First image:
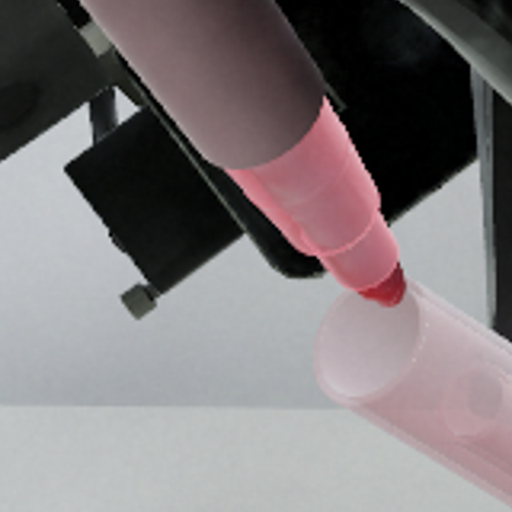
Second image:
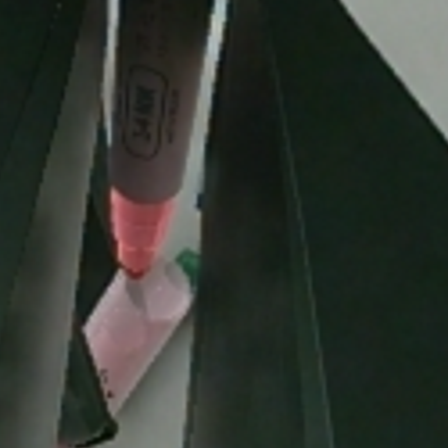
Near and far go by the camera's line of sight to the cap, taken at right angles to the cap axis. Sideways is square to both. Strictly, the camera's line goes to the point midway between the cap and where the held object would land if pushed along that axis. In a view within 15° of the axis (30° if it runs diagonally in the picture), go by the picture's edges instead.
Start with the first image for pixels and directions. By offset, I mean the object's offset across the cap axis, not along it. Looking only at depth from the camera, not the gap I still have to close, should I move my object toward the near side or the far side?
Toward the far side.

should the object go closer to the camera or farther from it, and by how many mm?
farther from the camera, 1 mm

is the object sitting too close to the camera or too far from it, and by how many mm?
too close to the camera, 1 mm

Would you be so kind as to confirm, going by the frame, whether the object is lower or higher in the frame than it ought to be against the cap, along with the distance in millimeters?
Higher, 4 mm

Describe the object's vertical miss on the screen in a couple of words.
Too far up

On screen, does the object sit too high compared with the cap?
Yes

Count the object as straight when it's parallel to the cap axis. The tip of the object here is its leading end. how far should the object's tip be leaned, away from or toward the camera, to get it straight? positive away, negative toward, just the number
-5°

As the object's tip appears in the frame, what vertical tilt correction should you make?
Tip tilted up

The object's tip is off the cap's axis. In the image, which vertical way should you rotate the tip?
Up

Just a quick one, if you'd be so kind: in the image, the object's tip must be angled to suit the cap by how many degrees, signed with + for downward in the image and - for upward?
-14°
